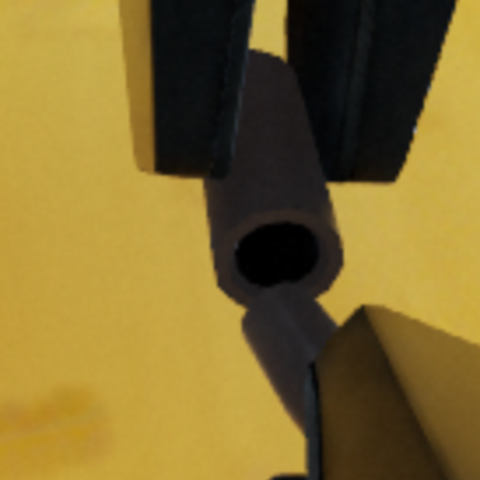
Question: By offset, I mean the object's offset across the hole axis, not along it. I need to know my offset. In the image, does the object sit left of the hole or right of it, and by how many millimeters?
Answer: Left of it, 1 mm
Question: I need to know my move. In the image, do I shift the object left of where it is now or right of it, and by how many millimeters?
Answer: Right of it, 1 mm
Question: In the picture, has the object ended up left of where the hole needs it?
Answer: Yes
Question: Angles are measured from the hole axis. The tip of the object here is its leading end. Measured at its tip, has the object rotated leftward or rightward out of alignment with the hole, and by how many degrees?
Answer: Leftward, 20°
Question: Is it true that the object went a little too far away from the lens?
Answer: No
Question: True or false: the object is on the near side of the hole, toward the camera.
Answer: True
